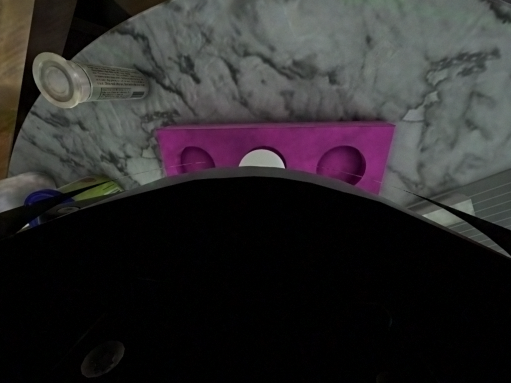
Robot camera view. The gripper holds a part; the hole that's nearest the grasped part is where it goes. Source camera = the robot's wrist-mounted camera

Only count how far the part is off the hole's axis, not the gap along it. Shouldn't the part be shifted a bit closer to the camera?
No

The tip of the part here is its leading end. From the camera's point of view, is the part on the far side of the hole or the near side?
The near side

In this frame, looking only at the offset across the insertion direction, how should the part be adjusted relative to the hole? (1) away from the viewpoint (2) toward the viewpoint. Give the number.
1
